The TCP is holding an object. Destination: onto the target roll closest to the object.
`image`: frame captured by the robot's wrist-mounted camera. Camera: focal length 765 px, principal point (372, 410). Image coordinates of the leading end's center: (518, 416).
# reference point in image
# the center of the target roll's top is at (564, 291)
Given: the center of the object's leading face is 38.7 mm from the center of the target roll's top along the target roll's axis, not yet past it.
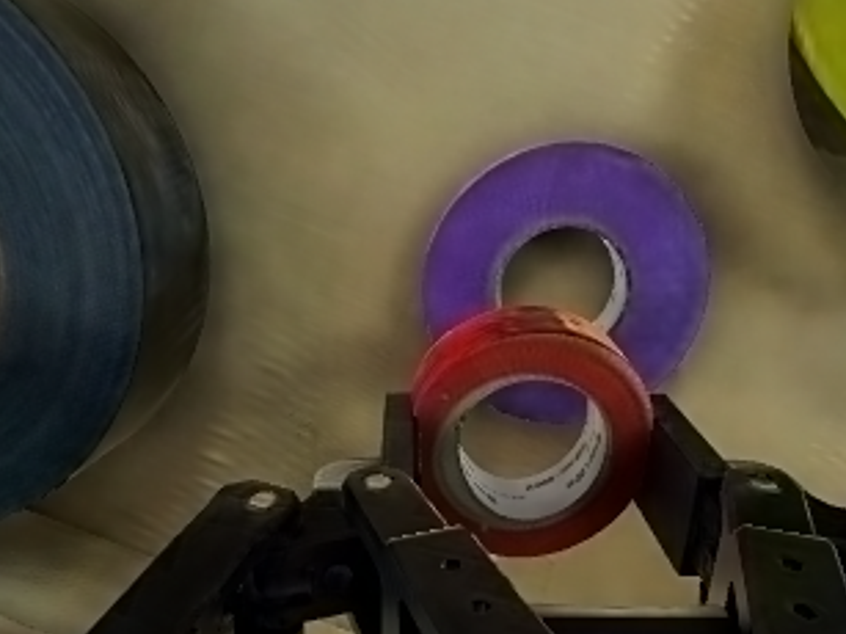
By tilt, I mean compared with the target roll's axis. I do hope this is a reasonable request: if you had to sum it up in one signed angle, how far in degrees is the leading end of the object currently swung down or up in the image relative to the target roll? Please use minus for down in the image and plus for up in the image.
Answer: +7°

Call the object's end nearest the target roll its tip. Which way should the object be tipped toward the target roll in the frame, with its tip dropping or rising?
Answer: dropping

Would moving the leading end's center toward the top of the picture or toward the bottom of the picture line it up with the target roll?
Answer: Up

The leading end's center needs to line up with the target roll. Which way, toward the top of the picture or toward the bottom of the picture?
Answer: Up
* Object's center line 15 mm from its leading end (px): (529, 448)
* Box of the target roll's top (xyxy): [422, 141, 710, 424]
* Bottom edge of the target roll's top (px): (553, 425)
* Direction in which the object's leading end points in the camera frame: [0.02, -0.43, 0.90]
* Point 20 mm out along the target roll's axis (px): (573, 306)
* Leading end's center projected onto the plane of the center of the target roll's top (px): (511, 370)
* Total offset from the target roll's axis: 25 mm
